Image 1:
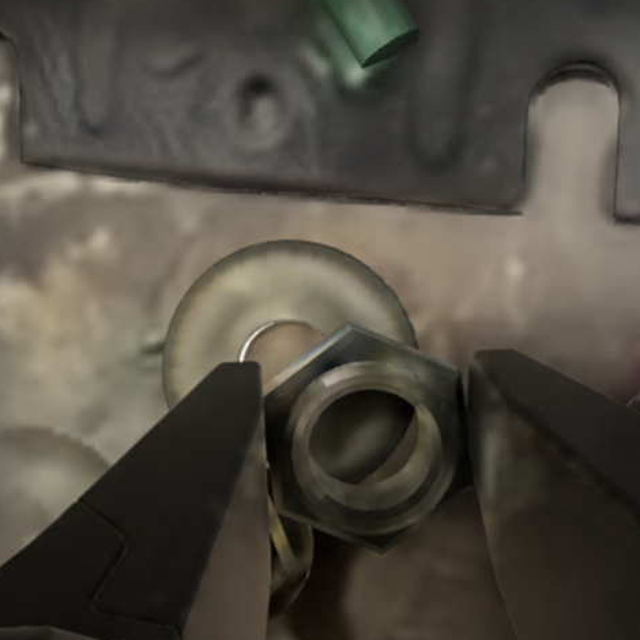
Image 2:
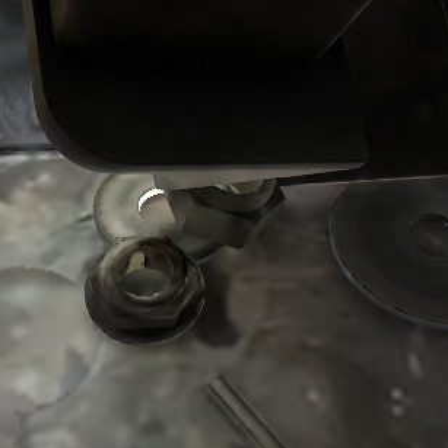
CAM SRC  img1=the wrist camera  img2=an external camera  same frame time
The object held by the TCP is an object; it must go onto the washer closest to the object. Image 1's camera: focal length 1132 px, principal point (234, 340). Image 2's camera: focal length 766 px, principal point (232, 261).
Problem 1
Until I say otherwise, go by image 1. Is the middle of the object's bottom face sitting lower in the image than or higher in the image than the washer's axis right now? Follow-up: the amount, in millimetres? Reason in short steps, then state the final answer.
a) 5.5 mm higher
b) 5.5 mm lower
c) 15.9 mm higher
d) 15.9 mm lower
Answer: Leading end at (361, 429), washer at (287, 371)
Gap along the axis ≈ 5.3 mm
Pushed straight on, it lands at (367, 422)
Its miss has a component of 49.3 px down in the image
Scale that way ≈ 9.02 px/mm
Offset = 49.3 / 9.02 = 5.5 mm
So: b
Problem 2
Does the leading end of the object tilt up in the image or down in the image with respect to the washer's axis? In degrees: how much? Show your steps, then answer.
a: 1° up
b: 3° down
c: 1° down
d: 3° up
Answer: Leading end at (361, 429)
10 mm back along its center line: (370, 451)
If it were straight, that would be at (349, 444)
The difference has a component of 6.2 px down in the image
At about 10.29 px/mm, that's 6.2 / 10.29 = 0.6 mm
Its tail end leans asin(0.6 / 10) = 3° that way, so its leading end points up in the image
So: d
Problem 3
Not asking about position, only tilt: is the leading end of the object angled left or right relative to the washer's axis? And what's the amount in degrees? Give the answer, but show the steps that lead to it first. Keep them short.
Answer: Leading end at (361, 429)
10 mm back along its center line: (370, 451)
If it were straight, that would be at (349, 444)
The difference has a component of 20.5 px right
At about 10.38 px/mm, that's 20.5 / 10.38 = 2.0 mm
Its tail end leans asin(2.0 / 10) = 12° that way, so its leading end points left
So: Left, 12°
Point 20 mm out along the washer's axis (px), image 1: (249, 391)
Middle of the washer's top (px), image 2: (166, 206)
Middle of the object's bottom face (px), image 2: (218, 202)
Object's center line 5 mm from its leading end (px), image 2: (225, 185)
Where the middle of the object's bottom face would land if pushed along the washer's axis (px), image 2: (216, 220)
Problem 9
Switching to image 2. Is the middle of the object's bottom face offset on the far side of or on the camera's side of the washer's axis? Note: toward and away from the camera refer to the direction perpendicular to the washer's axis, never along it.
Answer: Camera's side
